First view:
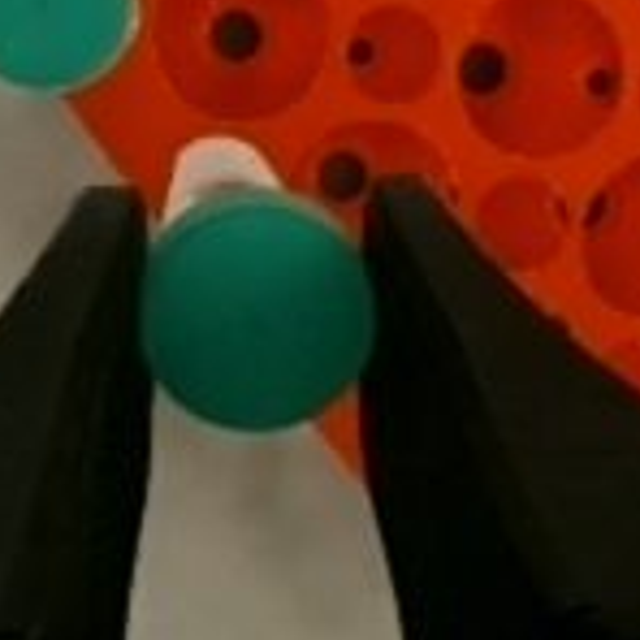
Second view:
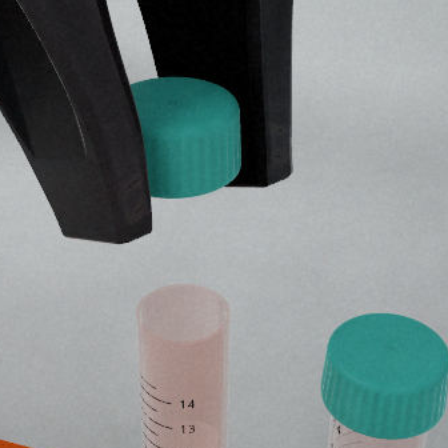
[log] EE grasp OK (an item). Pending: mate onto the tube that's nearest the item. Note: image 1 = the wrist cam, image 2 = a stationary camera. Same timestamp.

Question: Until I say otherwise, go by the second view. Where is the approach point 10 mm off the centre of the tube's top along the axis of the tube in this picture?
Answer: (182, 266)
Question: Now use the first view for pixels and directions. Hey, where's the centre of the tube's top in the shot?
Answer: (231, 245)
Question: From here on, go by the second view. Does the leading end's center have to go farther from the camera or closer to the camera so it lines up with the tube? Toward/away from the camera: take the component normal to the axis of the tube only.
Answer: Farther
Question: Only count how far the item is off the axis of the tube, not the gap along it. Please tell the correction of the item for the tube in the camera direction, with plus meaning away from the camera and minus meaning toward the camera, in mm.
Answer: +0.9 mm
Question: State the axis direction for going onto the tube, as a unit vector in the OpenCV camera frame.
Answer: [0.01, 0.82, 0.57]
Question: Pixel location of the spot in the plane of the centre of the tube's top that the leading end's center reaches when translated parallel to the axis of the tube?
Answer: (174, 315)
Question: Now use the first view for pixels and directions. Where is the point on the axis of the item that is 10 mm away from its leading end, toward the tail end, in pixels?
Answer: (257, 322)
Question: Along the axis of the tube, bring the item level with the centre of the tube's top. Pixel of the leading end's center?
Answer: (246, 245)
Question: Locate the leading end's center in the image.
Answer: (254, 298)
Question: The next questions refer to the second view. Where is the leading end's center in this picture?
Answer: (173, 164)
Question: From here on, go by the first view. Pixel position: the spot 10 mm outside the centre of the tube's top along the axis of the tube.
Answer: (232, 259)
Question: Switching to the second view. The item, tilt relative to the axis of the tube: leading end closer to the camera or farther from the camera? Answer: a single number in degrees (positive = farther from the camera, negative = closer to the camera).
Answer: 0
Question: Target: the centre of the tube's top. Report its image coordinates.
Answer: (183, 312)
